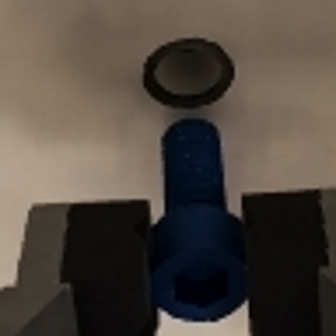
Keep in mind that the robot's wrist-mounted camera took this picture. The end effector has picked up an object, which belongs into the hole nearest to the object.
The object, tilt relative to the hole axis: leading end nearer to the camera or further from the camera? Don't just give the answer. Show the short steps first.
If it were straight, the object would be seen about 45° from end-on
It's seen about 39° from end-on
Its tail end leans 45 - 39 = 6° nearer to the camera, so its leading end points further from the camera
Answer: further
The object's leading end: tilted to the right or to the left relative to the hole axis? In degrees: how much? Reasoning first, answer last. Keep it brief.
Leading end at (191, 140)
20 mm back along its center line: (197, 240)
If it were straight, that would be at (198, 252)
The difference has a component of 0.1 px to the right
At about 7.93 px/mm, that's 0.1 / 7.93 = 0.0 mm
Its tail end leans asin(0.0 / 20) = 0° that way
Answer: 0°
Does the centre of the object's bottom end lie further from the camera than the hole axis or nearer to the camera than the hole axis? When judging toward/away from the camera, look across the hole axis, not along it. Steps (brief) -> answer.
Leading end at (191, 140), hole at (188, 74)
Gap along the axis ≈ 2.8 mm
Pushed straight in, it lands at (190, 126)
Its miss has a component of 51.8 px further from the camera
Scale that way ≈ 5.28 px/mm
Offset = 51.8 / 5.28 = 9.8 mm
Answer: further
